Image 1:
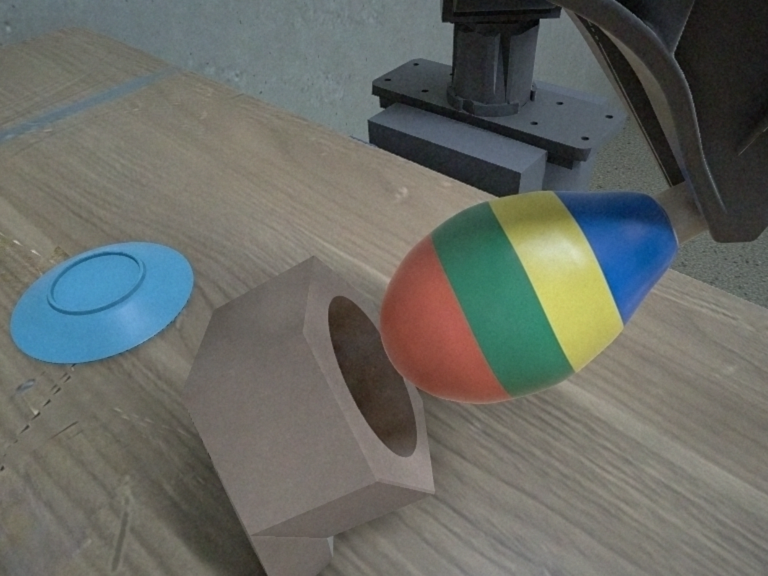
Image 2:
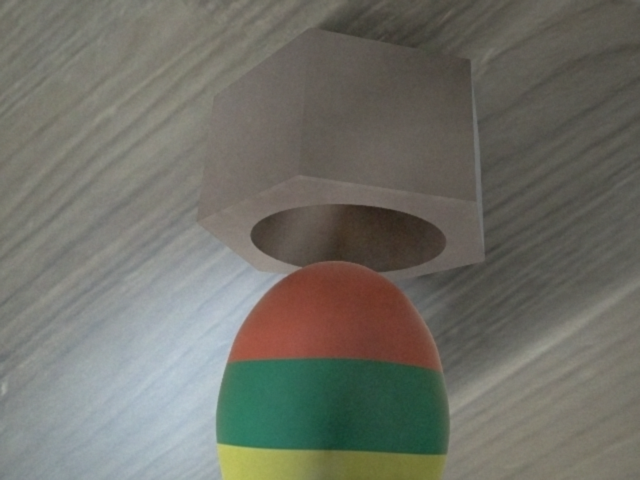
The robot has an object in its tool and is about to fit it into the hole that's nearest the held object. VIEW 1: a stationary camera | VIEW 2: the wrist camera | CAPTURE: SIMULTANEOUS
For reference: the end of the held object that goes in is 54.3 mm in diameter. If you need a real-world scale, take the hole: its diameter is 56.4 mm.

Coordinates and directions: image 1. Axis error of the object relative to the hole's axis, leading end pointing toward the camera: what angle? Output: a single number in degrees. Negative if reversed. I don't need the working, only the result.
1.0
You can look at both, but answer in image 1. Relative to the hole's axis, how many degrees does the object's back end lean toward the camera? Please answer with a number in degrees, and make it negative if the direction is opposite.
-1.0
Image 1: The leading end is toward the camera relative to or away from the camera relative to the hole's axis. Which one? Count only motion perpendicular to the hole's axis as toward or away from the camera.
toward
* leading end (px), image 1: [389, 354]
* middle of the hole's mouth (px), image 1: [375, 373]
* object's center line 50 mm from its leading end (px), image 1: [538, 280]
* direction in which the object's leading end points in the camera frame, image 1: [-0.87, 0.45, 0.22]
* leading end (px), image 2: [337, 264]
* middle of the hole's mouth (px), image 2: [347, 244]
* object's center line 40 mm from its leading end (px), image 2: [332, 418]
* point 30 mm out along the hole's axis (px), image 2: [343, 346]
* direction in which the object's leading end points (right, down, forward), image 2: [0.04, -0.94, 0.34]
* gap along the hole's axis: 9.3 mm
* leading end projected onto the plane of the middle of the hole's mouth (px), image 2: [338, 233]
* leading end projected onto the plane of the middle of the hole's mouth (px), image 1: [363, 366]
